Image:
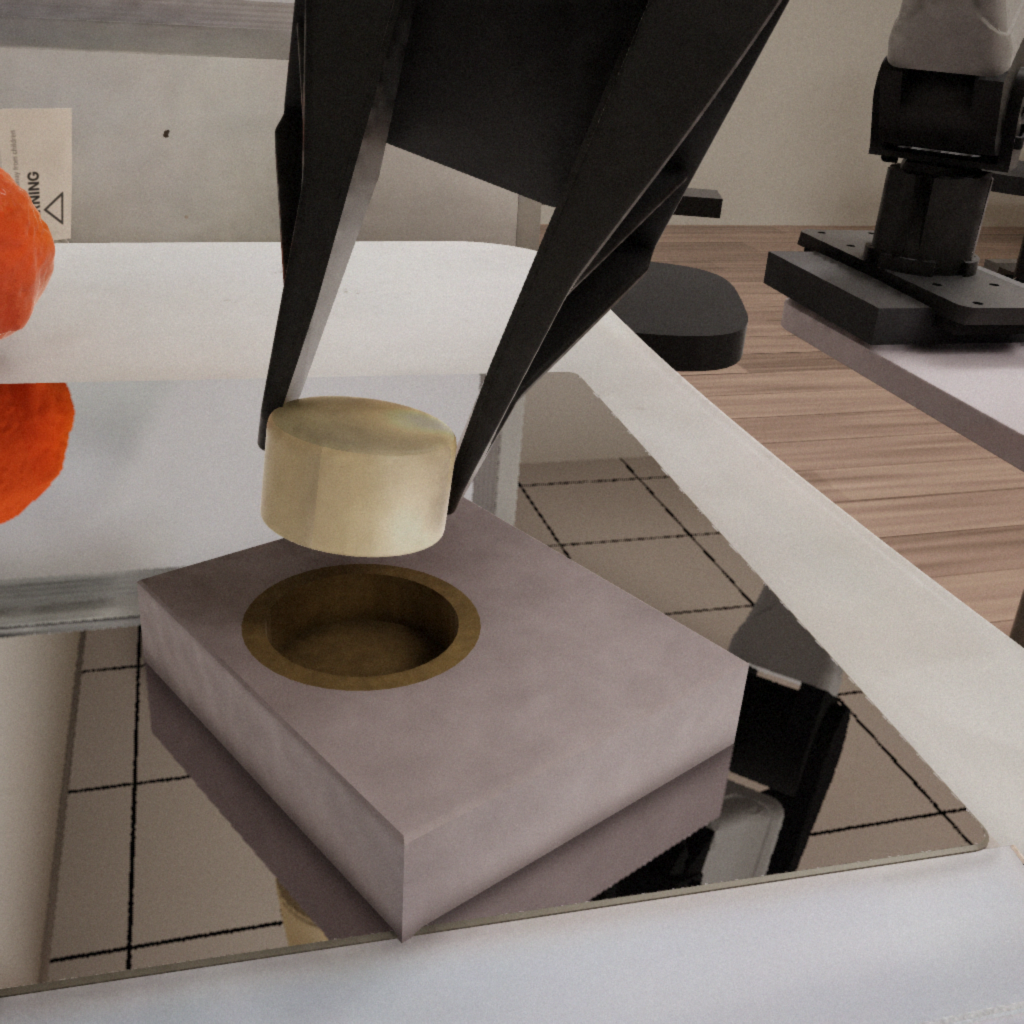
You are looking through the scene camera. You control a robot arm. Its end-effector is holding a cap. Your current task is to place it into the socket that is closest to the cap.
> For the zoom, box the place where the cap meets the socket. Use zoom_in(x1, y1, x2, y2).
zoom_in(100, 280, 580, 760)
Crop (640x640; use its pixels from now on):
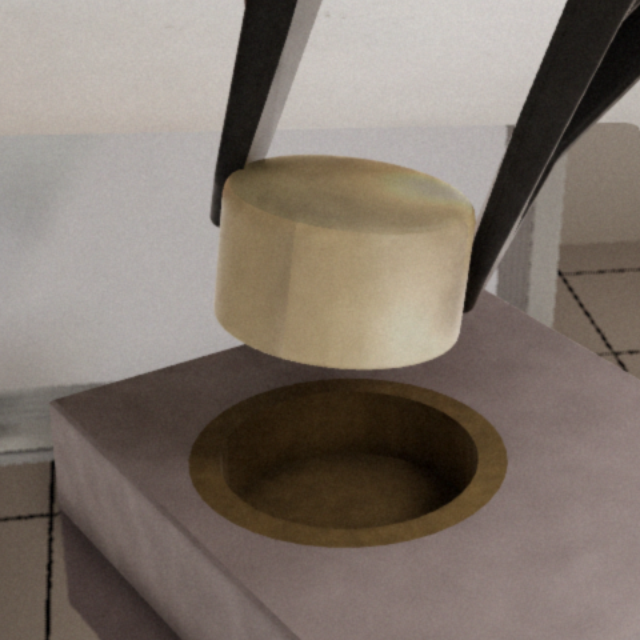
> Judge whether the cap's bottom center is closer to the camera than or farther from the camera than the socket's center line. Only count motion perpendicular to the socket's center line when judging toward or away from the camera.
Closer
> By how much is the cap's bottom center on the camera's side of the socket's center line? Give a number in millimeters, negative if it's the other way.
1.0
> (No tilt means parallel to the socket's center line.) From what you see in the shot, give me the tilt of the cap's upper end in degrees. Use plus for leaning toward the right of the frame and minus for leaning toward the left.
6°
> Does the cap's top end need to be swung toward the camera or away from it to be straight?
The top end needs to be swung toward the camera.
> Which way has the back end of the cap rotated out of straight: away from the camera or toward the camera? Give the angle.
Away from the camera, 4°
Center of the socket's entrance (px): x=350, y=454
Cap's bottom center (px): x=337, y=319
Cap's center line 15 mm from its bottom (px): x=351, y=203
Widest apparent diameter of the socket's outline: 258 px
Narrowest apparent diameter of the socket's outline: 137 px
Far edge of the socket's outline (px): x=350, y=391
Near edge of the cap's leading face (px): x=338, y=370
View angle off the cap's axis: 68°
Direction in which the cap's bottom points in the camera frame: [-0.16, 0.92, 0.35]
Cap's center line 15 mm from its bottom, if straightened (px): x=338, y=206
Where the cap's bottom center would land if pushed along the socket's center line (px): x=337, y=459
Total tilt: 7°
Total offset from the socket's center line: 1.9 mm
